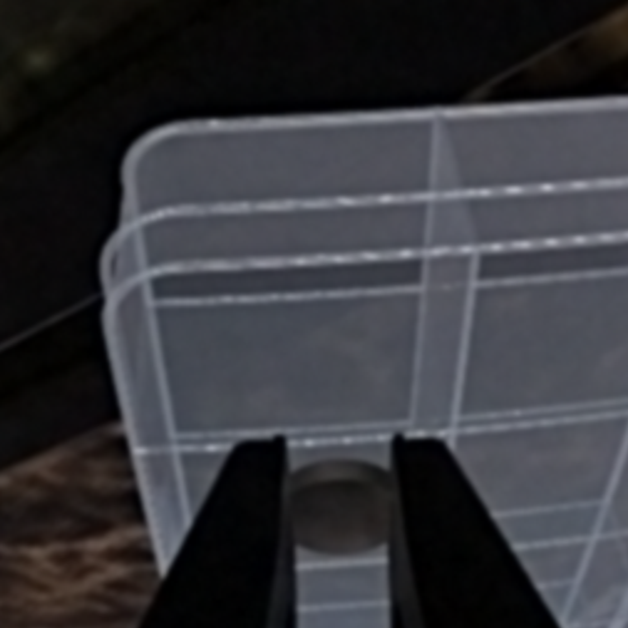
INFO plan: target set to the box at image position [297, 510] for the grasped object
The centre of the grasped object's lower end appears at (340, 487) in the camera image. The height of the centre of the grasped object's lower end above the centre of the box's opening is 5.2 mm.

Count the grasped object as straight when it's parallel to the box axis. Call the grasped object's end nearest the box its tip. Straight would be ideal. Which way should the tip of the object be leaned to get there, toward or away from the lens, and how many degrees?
Toward the lens, 5°
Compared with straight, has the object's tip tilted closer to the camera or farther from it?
Farther from the camera.
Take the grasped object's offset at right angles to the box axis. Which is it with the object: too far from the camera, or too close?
Too close to the camera, 12 mm.
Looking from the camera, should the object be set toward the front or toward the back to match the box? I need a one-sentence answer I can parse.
It should be set toward the back.
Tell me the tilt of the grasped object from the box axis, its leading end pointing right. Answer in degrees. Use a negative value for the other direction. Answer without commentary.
4
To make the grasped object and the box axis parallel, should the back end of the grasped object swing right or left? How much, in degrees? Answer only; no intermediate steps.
Right, 4 degrees
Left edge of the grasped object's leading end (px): (276, 489)
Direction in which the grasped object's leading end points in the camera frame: [0.01, -0.51, 0.86]
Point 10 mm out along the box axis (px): (302, 592)
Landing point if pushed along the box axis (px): (336, 444)
